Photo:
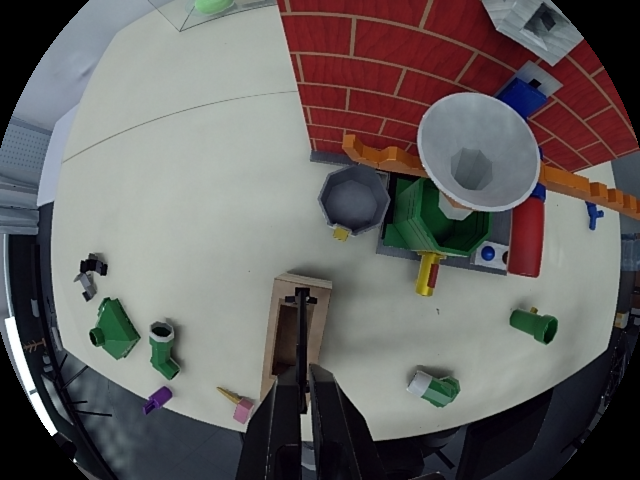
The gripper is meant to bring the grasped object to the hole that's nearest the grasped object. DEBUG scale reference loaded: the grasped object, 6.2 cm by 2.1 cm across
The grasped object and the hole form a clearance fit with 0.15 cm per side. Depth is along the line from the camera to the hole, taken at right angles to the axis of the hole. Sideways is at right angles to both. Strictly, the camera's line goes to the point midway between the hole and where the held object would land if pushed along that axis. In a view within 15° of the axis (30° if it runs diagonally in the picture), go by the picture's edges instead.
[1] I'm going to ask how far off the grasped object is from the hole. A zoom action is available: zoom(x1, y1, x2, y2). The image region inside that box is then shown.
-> zoom(150, 220, 410, 480)
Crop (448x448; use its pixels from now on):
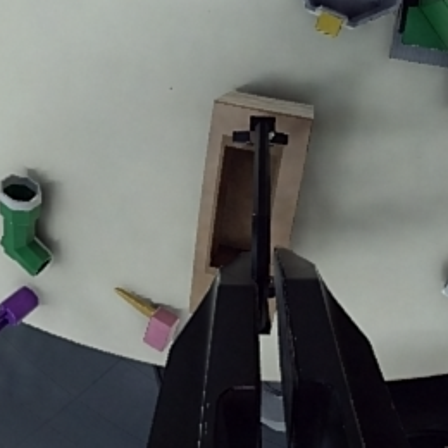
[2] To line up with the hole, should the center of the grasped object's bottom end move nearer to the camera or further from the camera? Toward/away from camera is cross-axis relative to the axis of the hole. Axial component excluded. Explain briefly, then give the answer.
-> Leading end at (257, 211), hole at (241, 215)
Gap along the axis ≈ 19.6 mm
Pushed straight in, it lands at (263, 194)
Its miss has a component of 28.3 px nearer to the camera
Scale that way ≈ 1.95 px/mm
Offset = 28.3 / 1.95 = 14.5 mm
Final answer: further
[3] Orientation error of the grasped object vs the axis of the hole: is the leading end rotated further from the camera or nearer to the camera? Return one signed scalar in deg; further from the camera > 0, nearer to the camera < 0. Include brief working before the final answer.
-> Leading end at (257, 211)
50 mm back along its center line: (259, 226)
If it were straight, that would be at (234, 277)
The difference has a component of 51.1 px nearer to the camera
At about 2.89 px/mm, that's 51.1 / 2.89 = 17.7 mm
Its back end leans asin(17.7 / 50) = 21° that way, so its leading end points further from the camera
Final answer: 21
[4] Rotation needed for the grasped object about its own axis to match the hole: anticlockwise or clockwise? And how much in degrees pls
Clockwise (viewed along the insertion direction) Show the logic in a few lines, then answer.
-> Across its leading end, its midline runs from (243, 210) to (272, 211)
Matched to the hole, that would run from (243, 208) to (272, 213)
So it's rolled about 8° anticlockwise
Final answer: 8° clockwise
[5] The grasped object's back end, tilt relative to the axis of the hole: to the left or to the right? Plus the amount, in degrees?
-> 1° right
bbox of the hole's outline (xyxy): [208, 145, 278, 277]
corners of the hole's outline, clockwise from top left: (224, 145), (278, 155), (256, 277), (208, 266)
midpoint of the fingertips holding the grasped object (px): (258, 267)
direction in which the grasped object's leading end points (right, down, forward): [-0.09, 0.35, 0.93]
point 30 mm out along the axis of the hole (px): (227, 245)
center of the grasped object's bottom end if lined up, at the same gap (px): (232, 234)
